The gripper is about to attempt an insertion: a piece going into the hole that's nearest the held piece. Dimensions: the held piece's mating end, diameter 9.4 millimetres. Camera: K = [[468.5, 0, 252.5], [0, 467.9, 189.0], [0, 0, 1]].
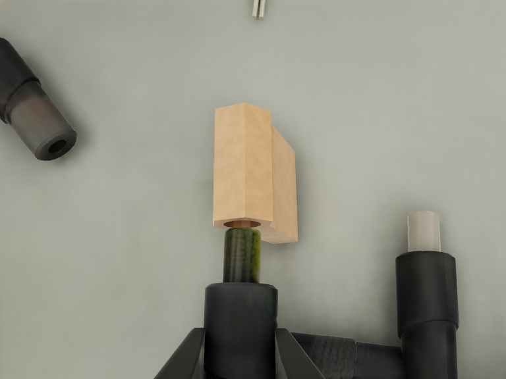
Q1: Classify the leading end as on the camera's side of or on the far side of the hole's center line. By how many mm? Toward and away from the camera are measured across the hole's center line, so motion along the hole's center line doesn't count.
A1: 3.2 mm to the camera's side
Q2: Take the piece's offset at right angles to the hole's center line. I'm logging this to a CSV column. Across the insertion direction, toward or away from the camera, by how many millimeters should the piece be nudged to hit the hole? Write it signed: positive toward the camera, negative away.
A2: -3.2
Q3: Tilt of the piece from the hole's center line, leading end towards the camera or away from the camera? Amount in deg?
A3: 1.5 deg away
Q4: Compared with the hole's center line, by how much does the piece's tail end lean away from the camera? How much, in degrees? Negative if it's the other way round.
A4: -1.5
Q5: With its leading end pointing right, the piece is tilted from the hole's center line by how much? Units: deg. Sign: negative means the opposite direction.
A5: +1.5
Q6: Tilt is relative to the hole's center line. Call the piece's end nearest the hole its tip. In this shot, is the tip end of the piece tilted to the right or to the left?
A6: It's tilted to the right.
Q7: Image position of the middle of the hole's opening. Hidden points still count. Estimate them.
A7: [242, 224]
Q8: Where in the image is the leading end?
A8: [242, 230]
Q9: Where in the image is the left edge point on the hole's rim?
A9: [223, 224]
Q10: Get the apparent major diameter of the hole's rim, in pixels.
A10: 38
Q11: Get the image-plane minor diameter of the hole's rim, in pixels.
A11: 8
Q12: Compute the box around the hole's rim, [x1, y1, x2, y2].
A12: [223, 220, 261, 228]
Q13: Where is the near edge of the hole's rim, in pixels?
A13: [242, 220]
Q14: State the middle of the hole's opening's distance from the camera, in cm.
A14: 12.4 cm
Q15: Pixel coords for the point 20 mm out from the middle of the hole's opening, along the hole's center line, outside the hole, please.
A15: [242, 302]
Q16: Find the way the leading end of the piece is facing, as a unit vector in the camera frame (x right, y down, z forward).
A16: [0.02, -0.95, 0.30]
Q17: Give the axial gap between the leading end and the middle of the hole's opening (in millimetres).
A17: 2.3
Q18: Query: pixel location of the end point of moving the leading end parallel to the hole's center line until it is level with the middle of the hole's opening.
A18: [242, 221]
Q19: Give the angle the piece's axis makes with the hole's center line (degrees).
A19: 2.2
